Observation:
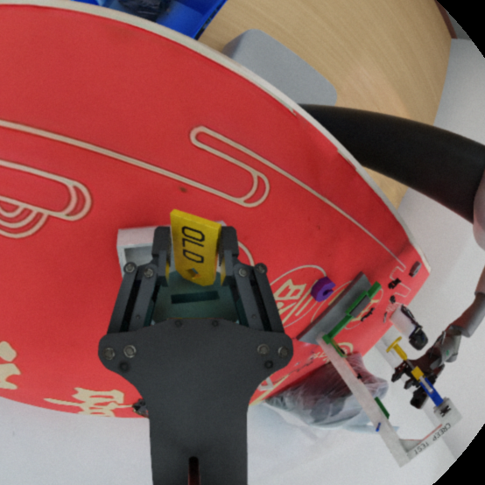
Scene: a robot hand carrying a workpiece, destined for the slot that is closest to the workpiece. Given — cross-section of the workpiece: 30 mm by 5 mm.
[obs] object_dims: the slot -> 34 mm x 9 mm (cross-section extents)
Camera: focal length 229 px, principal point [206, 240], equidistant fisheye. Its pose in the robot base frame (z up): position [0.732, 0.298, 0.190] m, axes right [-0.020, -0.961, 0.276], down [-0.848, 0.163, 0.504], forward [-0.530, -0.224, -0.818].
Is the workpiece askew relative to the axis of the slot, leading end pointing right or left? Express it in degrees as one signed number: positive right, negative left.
0
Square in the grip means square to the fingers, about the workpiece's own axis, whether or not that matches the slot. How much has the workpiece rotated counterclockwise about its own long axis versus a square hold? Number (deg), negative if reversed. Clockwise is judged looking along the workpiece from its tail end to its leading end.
-27
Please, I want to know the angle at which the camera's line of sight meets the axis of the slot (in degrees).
45°
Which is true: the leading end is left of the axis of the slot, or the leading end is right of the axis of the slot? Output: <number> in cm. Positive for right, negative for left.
0.0
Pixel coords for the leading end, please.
[195, 279]
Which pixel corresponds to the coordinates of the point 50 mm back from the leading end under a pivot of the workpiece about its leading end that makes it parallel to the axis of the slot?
[195, 218]
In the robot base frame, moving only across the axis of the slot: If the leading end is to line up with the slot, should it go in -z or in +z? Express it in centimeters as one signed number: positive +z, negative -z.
1.3
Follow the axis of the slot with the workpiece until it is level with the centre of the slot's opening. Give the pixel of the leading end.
[195, 284]
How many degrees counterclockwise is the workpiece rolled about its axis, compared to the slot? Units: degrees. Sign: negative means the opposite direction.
-35
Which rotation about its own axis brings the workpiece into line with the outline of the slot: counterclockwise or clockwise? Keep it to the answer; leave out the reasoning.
counterclockwise
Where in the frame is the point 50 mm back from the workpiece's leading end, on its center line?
[194, 230]
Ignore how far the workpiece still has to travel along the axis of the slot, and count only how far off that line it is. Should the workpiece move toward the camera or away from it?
toward
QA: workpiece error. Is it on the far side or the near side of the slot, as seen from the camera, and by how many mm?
Far side, 14 mm
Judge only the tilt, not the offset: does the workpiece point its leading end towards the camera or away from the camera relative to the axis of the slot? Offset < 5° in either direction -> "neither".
away
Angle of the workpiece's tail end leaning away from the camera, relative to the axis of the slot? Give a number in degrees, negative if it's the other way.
-14
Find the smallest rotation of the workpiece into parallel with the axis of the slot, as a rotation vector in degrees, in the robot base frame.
[1, 14, -3]
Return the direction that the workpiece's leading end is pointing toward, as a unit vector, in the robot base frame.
[-0.97, -0.01, -0.24]
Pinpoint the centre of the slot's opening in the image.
[195, 297]
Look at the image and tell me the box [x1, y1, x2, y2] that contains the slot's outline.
[170, 290, 220, 304]
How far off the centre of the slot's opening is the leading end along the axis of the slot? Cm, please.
0.4 cm
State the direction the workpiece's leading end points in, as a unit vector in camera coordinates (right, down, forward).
[-0.04, 0.70, 0.71]
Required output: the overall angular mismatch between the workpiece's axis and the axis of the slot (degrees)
14°
